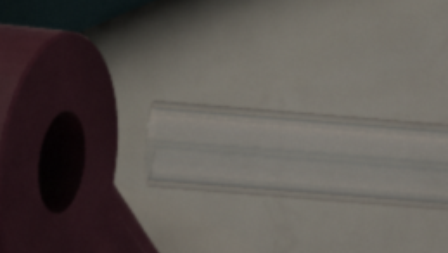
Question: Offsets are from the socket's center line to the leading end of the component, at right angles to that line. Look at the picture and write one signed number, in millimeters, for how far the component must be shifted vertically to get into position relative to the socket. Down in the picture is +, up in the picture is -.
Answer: +4.6 mm

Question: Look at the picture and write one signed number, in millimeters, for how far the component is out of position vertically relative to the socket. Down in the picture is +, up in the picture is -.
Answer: -4.6 mm

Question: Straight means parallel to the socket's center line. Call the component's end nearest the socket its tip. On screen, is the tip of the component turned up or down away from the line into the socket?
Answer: down

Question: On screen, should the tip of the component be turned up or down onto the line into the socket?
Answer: up

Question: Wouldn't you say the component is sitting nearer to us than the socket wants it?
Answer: No

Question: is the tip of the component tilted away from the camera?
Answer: no

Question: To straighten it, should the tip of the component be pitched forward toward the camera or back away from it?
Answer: The tip should be pitched back away from the camera.
